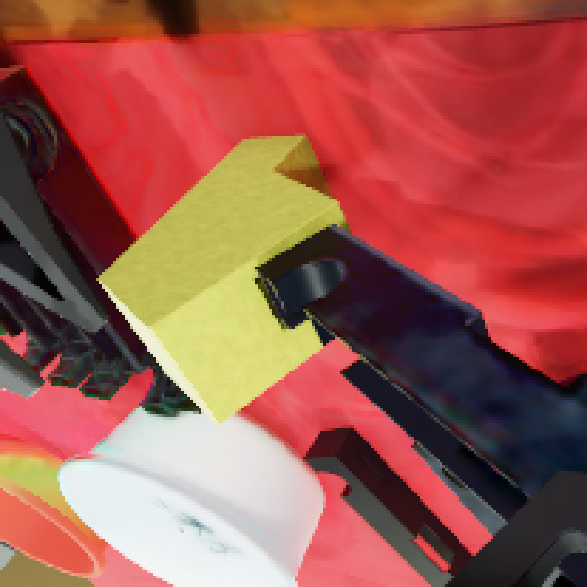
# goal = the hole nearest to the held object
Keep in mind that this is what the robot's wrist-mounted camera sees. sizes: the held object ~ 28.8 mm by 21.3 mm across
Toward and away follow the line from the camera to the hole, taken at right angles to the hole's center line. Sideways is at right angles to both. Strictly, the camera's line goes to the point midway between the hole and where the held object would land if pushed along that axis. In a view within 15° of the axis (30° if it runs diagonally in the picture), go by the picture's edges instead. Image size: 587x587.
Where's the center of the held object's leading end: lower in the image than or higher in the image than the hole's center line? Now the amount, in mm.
2.3 mm higher

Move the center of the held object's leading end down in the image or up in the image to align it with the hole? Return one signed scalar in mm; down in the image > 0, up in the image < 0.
2.3

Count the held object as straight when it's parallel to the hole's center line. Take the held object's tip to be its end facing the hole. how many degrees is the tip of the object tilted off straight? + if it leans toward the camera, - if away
-3.8°

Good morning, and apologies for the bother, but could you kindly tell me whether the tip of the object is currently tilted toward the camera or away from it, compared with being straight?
Away

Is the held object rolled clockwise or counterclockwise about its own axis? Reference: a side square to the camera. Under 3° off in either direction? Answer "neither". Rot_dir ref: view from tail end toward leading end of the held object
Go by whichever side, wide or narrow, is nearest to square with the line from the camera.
clockwise

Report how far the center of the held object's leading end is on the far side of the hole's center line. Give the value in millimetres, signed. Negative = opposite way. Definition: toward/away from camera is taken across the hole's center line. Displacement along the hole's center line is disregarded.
-3.2

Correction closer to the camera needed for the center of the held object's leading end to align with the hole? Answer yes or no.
no

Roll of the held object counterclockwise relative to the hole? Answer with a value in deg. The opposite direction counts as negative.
-2.3

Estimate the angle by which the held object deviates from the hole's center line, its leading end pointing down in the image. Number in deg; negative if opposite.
-2.8

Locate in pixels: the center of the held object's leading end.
[307, 272]

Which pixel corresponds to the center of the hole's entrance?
[306, 280]

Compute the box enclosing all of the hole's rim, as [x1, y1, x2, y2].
[253, 227, 354, 332]

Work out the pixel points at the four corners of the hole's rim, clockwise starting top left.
[253, 279], [330, 227], [354, 280], [283, 332]

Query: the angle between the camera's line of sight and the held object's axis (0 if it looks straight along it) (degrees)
31.9

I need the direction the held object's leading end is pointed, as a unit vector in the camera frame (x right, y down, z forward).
[-0.58, -0.37, 0.72]

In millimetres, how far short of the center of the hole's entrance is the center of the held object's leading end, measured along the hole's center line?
2.7 mm

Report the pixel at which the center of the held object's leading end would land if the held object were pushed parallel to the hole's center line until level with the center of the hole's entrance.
[303, 269]
